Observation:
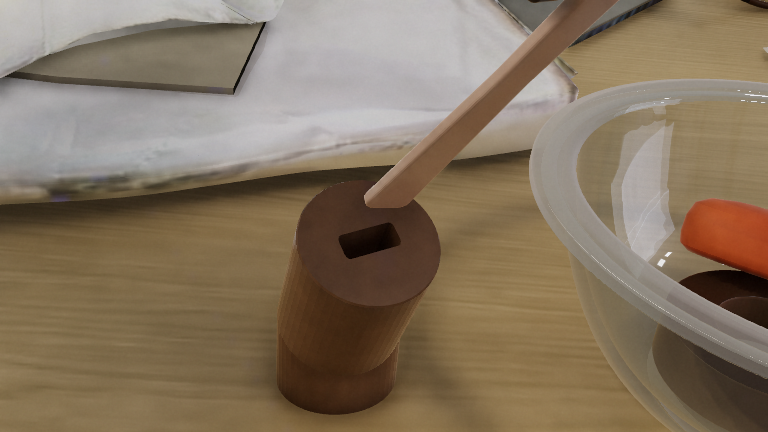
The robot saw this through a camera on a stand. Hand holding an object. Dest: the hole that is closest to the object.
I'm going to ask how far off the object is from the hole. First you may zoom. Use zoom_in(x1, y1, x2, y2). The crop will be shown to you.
zoom_in(240, 70, 480, 310)
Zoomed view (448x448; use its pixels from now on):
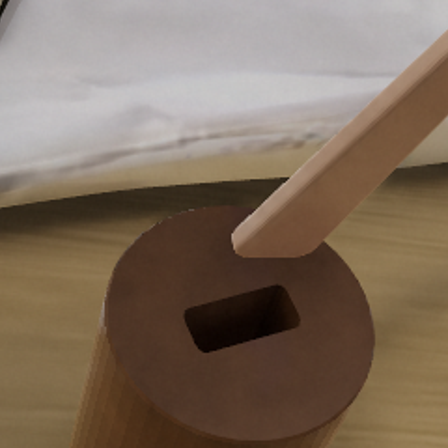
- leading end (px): [265, 249]
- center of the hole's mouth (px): [242, 318]
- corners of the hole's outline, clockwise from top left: [179, 310], [283, 282], [304, 325], [200, 355]
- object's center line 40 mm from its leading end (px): [416, 102]
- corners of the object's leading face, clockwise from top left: [226, 238], [299, 239], [303, 259], [230, 259]
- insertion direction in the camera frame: [-0.21, 0.53, 0.82]
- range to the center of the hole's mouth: 22.1 cm
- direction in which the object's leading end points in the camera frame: [-0.42, 0.39, 0.82]
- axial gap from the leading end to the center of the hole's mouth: 16.9 mm
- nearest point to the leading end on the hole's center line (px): [267, 253]
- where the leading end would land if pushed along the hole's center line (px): [240, 313]
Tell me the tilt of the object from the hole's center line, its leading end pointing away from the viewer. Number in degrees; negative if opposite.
2
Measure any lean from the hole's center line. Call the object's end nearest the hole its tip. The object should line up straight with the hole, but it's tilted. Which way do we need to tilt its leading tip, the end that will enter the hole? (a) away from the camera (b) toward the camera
b
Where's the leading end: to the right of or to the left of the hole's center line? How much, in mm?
left, 0.5 mm
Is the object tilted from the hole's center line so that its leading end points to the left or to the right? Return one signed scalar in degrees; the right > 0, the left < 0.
-14
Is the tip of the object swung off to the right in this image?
No.
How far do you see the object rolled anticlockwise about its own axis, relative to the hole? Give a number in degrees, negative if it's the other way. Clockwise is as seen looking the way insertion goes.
-11
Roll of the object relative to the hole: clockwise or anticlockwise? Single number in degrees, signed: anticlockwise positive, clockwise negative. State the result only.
-11
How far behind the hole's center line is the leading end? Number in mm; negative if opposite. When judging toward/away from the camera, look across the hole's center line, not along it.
0.5
